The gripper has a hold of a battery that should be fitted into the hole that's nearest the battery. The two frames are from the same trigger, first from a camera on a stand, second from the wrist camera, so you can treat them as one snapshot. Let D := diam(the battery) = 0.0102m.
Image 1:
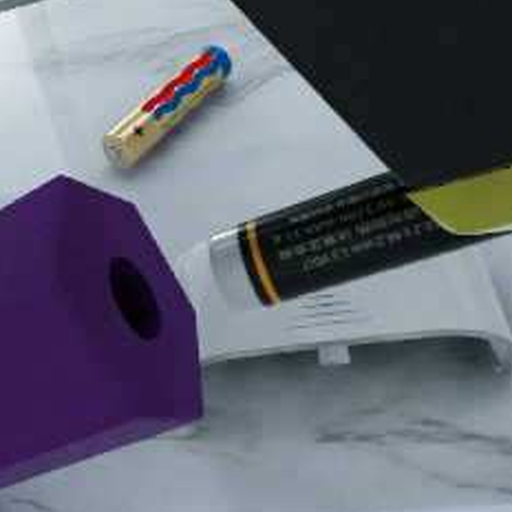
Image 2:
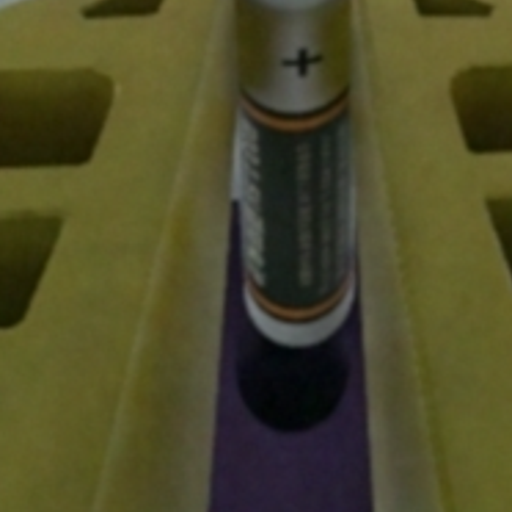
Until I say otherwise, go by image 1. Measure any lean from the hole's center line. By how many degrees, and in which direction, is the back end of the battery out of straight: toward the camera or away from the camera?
5°, away from the camera
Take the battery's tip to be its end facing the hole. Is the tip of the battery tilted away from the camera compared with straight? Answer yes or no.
no
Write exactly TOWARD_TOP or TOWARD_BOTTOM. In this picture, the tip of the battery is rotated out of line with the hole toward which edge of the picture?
TOWARD_TOP
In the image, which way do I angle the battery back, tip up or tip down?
Tip down
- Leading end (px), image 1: [221, 276]
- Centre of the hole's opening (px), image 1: [135, 298]
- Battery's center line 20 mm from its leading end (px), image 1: [401, 217]
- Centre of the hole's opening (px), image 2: [292, 359]
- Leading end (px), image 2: [299, 289]
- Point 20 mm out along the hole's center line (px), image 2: [290, 265]
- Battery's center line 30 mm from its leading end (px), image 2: [295, 72]
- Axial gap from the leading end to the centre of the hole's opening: 10.8 mm
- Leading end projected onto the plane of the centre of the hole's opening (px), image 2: [300, 338]
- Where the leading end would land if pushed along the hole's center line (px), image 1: [143, 310]
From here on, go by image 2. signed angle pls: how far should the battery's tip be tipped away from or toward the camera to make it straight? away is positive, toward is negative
+8°
